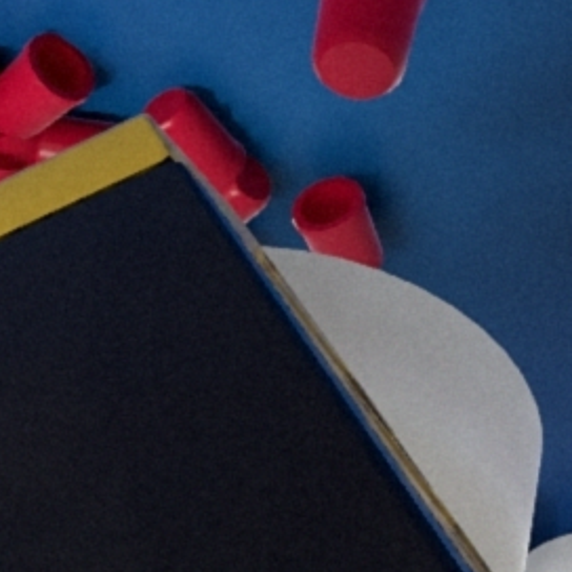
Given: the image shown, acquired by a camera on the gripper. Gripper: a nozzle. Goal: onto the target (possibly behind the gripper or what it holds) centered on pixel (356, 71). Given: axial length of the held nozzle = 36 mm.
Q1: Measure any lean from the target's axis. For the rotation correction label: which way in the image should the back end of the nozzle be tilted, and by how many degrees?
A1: Right, 3°

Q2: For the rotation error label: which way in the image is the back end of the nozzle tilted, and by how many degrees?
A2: Left, 3°

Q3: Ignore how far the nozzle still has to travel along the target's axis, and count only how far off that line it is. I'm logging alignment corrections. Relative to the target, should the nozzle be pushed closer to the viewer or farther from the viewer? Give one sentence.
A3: It should be pushed closer to the viewer.

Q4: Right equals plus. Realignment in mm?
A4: -0.7 mm

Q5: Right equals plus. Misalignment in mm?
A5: 0.7 mm
